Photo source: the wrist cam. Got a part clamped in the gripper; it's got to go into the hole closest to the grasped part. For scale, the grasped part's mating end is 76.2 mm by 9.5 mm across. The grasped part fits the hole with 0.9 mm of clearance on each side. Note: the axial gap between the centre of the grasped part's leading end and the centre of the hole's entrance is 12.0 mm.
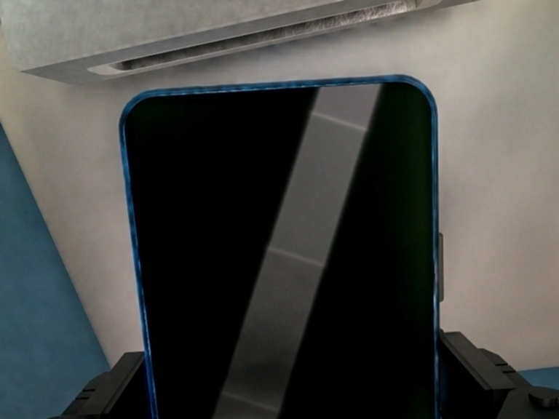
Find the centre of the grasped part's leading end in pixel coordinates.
(274, 81)

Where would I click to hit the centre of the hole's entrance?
(262, 36)

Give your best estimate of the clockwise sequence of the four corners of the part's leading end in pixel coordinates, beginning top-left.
(131, 89), (417, 70), (407, 74), (141, 91)

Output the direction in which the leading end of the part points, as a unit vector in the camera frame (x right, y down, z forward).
[-0.06, -0.98, -0.16]

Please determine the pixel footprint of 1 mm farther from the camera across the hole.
1.0

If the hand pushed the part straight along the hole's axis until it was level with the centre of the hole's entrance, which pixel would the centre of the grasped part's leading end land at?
(264, 30)

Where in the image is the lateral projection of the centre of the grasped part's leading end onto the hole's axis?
(271, 85)

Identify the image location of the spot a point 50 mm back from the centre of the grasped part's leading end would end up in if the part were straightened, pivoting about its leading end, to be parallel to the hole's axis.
(310, 282)

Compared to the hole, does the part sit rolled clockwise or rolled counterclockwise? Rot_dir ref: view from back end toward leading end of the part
Clockwise

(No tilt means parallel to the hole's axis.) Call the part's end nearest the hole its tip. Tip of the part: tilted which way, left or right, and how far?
6.9° to the right

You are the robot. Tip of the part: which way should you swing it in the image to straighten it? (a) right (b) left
b

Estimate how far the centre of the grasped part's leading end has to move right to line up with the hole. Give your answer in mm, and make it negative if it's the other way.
-0.8

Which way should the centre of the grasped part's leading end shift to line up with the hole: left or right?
Left

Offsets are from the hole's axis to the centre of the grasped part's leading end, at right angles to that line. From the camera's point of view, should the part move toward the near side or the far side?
Toward the far side.

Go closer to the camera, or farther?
Farther.

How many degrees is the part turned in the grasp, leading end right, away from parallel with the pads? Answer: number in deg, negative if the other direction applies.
0.0

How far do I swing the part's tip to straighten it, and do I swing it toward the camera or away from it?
3.5°, away from the camera
